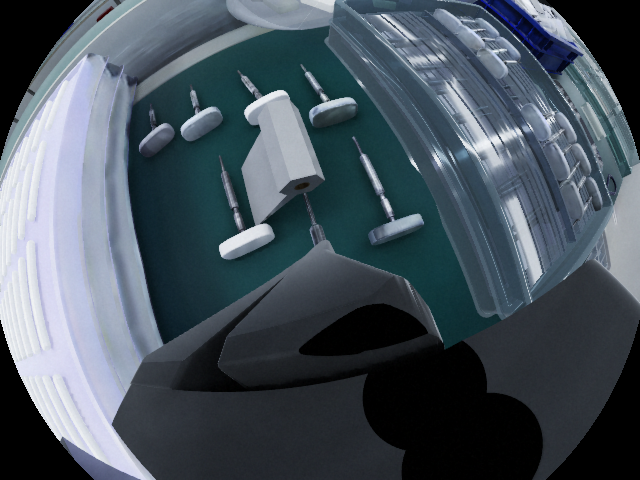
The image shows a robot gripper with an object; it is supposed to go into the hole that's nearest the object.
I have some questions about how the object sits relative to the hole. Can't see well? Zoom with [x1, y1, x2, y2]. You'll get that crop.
[250, 150, 350, 250]
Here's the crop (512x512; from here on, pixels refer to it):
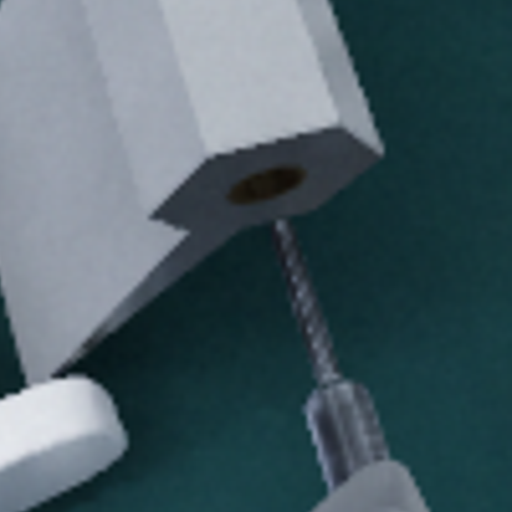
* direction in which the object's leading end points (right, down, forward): [-0.29, -0.90, 0.31]
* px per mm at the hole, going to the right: 10.6
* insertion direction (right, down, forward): [-0.31, -0.94, 0.12]
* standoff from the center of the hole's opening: 2.8 mm
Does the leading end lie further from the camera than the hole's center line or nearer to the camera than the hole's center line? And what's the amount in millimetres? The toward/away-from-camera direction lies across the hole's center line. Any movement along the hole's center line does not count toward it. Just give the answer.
3.5 mm further
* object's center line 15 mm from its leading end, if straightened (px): (326, 367)
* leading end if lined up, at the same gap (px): (275, 211)
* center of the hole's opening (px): (267, 185)
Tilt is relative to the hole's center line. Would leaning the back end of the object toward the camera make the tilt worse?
Yes
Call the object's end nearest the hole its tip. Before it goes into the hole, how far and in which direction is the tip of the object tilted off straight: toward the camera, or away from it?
12° away from the camera
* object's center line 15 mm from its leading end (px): (322, 358)
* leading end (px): (279, 223)
